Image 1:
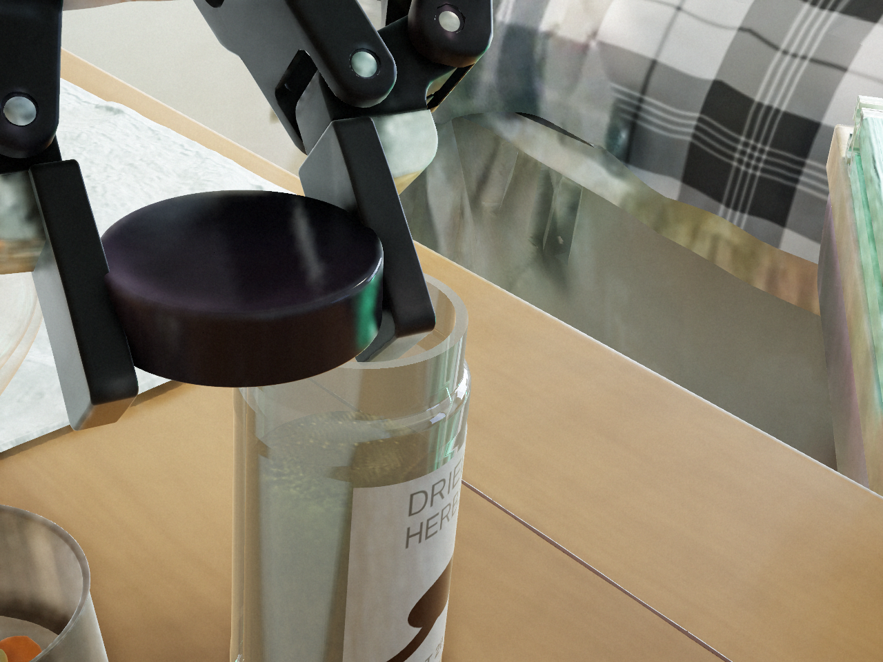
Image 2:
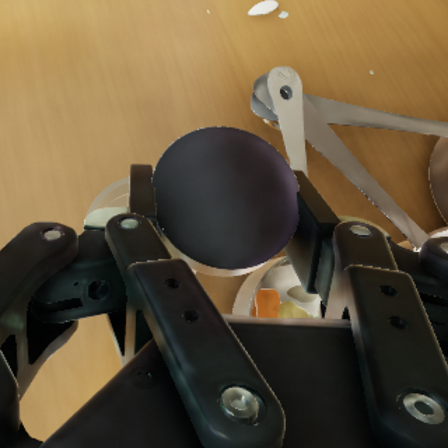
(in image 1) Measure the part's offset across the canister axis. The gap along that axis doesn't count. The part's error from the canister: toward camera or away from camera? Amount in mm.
Toward camera, 16.1 mm.

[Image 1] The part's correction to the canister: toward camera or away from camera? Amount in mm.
Away from camera, 16.1 mm.

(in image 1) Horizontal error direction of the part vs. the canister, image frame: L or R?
L

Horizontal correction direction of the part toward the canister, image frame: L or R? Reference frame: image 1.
R

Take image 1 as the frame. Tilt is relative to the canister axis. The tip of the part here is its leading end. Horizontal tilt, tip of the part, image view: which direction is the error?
Right
